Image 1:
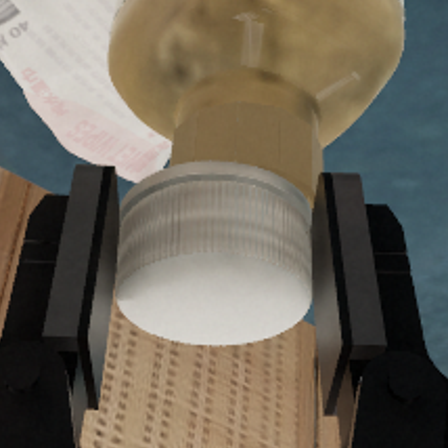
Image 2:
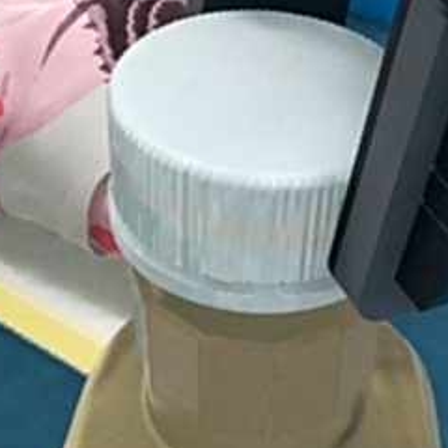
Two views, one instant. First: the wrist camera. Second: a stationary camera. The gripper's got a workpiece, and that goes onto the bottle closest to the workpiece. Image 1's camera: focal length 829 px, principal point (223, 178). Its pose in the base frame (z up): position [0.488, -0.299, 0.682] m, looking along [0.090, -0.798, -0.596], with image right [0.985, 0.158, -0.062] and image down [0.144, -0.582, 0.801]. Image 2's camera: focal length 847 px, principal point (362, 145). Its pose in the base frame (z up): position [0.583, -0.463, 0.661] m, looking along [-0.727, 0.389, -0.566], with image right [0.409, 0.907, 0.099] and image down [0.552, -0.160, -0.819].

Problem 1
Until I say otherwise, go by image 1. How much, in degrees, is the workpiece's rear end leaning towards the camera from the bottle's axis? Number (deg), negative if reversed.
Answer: 0
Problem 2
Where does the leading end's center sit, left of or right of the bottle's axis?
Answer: Left
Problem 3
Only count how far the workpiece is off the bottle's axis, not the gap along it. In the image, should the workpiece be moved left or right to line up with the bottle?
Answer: Right
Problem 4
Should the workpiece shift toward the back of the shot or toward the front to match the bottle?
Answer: Toward the back
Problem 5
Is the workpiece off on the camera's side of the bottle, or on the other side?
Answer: the camera's side
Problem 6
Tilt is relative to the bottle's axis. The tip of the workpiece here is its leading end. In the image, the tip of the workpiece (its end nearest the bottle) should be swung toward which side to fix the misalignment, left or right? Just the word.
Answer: right
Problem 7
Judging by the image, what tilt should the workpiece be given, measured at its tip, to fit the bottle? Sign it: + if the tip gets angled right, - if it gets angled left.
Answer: 3°
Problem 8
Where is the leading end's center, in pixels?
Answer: (215, 219)
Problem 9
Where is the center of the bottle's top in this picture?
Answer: (242, 212)
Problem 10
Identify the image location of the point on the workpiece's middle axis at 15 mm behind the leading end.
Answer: (213, 287)
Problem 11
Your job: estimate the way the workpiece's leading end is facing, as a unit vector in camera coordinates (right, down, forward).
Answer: [0.01, -0.80, 0.60]
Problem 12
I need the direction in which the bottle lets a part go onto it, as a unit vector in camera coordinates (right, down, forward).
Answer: [0.06, -0.80, 0.60]
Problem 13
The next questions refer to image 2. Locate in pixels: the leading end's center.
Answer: (261, 202)
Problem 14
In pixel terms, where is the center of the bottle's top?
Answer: (263, 253)
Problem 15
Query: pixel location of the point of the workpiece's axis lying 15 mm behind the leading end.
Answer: (268, 107)
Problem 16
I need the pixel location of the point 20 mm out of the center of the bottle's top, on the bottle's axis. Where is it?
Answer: (268, 120)
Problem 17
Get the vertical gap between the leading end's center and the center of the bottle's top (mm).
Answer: 3.7 mm
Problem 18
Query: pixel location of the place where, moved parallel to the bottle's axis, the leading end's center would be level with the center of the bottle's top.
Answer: (260, 224)
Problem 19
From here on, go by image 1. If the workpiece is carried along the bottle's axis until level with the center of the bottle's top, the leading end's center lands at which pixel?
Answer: (216, 204)
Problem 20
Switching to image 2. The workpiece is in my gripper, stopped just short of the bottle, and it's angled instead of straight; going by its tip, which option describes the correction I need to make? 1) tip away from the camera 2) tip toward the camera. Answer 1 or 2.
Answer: 2
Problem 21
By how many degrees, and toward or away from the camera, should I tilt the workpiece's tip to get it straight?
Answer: 3 degrees, toward the camera.
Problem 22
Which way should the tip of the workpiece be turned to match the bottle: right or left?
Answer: Right
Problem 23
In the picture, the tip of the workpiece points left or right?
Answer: left
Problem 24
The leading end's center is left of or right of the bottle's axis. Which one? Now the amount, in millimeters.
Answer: Left, 0.5 mm
